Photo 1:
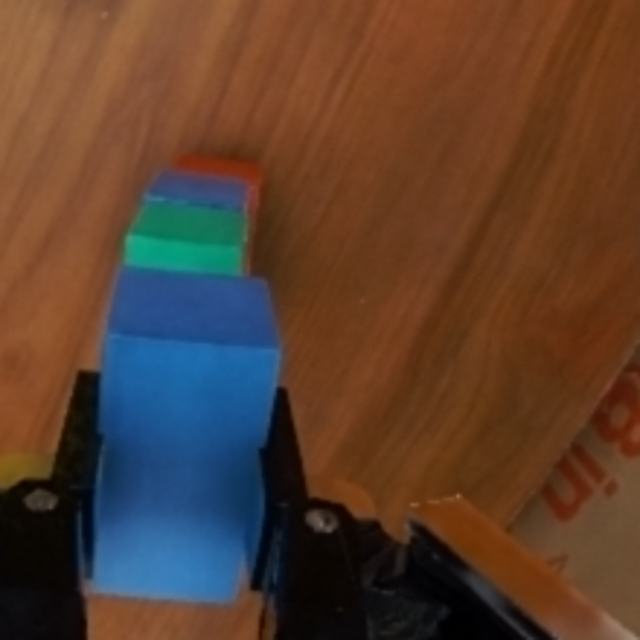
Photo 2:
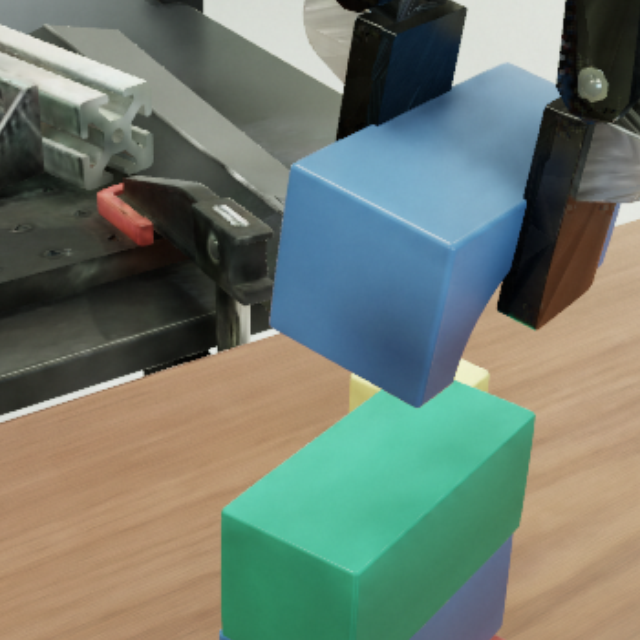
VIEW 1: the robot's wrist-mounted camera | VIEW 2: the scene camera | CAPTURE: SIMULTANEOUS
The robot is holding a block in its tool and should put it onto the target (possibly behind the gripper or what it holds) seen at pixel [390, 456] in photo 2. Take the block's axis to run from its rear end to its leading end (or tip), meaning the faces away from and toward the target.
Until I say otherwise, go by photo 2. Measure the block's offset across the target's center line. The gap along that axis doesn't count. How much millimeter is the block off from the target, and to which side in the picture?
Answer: 7.9 mm to the right

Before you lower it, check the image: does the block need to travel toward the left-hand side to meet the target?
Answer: Yes

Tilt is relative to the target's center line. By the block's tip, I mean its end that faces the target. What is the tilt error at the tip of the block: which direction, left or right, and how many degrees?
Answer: Left, 6°

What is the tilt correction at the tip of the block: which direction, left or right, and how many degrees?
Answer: Right, 6°

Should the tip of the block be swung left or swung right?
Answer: It should be swung right.

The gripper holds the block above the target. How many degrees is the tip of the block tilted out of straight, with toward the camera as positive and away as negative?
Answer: -5°

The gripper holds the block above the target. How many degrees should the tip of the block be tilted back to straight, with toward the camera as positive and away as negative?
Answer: +5°

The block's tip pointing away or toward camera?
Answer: away

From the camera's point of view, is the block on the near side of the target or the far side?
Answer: The far side.

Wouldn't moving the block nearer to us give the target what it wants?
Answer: Yes

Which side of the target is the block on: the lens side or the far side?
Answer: the far side
